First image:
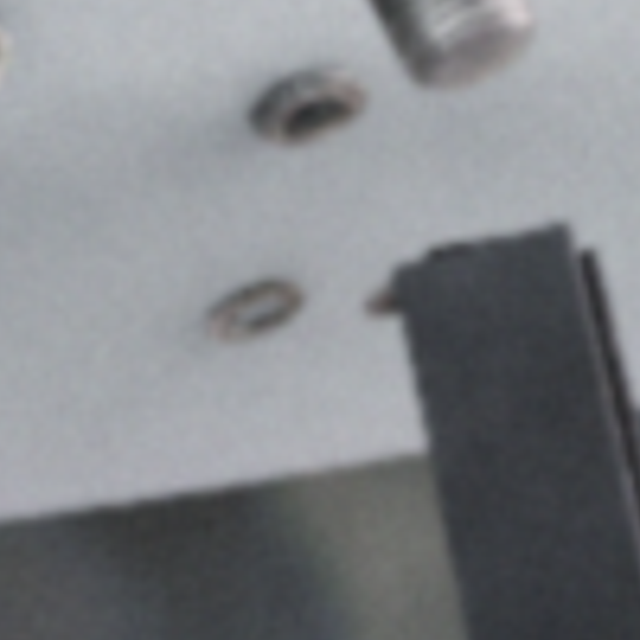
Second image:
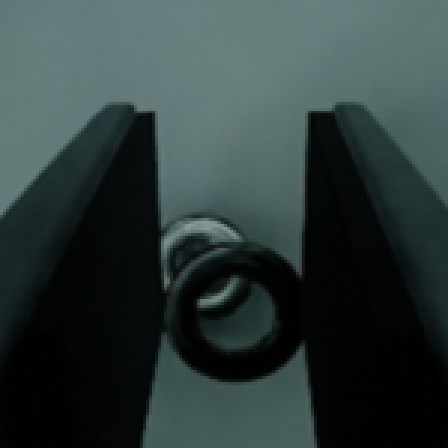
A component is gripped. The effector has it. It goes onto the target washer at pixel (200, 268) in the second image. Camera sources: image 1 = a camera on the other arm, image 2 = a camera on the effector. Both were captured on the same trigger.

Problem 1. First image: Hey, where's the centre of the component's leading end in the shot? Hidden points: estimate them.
(415, 282)
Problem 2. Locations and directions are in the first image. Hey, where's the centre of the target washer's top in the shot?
(315, 116)
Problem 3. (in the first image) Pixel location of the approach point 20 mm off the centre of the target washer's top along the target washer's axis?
(361, 207)
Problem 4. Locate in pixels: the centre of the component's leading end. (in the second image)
(235, 311)
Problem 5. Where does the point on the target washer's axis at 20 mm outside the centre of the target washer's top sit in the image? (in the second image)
(169, 294)
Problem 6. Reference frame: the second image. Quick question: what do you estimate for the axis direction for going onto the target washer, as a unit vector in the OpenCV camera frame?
[0.17, -0.25, 0.95]
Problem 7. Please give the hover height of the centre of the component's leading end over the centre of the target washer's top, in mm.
32
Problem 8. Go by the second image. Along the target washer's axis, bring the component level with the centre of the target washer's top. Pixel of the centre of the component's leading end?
(270, 265)
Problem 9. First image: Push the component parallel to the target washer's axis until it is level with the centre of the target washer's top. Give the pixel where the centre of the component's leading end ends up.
(343, 138)
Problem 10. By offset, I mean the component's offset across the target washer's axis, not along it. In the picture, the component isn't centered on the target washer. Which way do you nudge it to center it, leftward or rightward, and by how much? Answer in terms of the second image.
Leftward, 13 mm
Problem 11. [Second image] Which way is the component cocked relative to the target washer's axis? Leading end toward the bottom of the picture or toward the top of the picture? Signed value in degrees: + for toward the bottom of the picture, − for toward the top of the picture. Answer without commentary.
0
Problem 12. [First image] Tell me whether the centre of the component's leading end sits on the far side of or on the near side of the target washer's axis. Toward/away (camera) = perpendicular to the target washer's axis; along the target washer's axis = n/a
far side
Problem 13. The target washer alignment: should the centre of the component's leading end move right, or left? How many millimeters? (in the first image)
3 mm left
